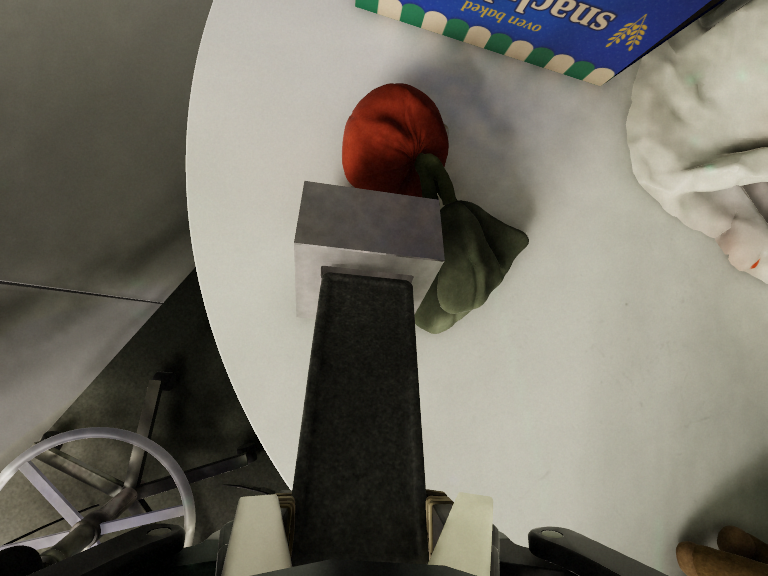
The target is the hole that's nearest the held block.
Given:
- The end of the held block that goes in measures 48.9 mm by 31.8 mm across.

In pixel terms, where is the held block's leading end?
[365, 293]
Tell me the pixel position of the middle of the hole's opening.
[364, 286]
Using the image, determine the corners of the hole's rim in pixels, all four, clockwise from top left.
[321, 265], [415, 275], [401, 305], [318, 297]
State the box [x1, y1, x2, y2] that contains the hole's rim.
[318, 265, 415, 305]
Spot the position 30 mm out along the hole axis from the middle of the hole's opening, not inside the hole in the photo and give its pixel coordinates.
[362, 334]
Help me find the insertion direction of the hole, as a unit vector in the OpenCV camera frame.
[0.01, -0.85, 0.52]
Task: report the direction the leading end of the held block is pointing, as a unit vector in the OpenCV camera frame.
[0.00, -0.77, 0.63]
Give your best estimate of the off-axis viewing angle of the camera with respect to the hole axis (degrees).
58.5 deg
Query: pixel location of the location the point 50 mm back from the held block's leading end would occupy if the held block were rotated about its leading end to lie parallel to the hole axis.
[361, 380]
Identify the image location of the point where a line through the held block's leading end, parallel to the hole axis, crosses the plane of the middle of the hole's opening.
[365, 283]
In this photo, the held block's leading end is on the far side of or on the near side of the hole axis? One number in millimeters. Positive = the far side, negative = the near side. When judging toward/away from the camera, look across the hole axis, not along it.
-3.3
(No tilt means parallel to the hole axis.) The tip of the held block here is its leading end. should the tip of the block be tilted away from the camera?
no
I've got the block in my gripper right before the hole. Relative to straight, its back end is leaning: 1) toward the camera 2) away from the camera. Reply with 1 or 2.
1
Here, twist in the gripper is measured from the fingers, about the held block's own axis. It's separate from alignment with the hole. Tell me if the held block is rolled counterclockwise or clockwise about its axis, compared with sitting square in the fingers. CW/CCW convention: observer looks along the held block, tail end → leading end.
clockwise
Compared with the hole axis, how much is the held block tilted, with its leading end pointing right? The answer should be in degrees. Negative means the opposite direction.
0.0
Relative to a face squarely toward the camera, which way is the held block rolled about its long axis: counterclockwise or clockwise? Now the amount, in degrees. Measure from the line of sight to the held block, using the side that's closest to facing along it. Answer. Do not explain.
clockwise, 5.7 deg
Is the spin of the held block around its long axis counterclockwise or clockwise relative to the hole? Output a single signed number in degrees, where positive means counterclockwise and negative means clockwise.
1.3
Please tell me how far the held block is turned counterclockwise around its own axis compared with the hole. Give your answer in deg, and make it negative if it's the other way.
1.3
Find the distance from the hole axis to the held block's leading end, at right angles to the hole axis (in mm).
3.3 mm
